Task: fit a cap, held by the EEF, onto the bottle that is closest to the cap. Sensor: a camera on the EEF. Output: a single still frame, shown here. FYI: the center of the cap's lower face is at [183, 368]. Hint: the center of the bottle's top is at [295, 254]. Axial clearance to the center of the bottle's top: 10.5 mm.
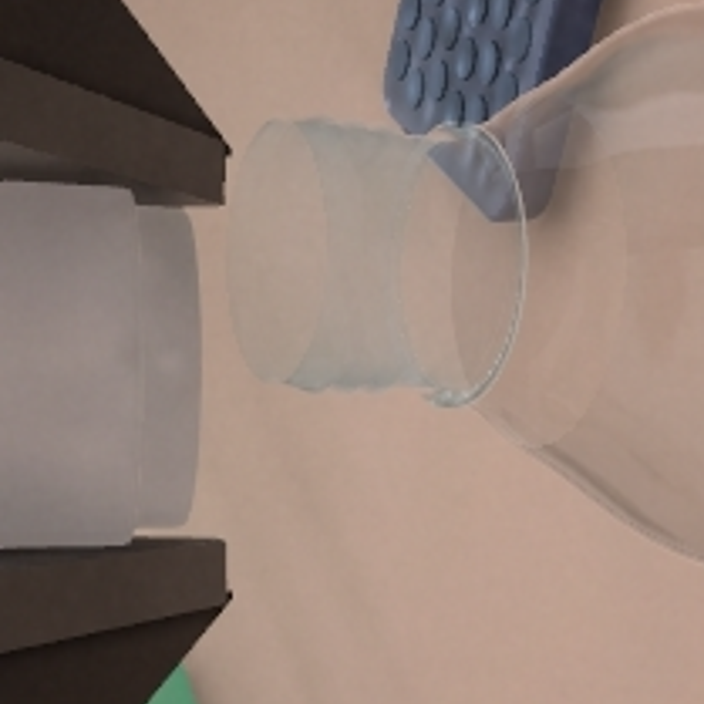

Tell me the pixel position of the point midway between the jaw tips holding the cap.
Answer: [89, 373]
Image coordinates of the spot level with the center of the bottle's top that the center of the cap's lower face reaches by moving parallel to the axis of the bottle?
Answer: [296, 371]
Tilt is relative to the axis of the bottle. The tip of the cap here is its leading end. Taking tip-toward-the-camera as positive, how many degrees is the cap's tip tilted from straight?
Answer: 13 degrees
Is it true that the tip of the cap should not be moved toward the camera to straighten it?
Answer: Yes
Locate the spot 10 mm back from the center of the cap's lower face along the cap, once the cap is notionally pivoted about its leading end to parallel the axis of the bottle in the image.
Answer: [66, 366]
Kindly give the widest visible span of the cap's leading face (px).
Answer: 318
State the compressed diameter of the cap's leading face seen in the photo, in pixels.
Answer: 34
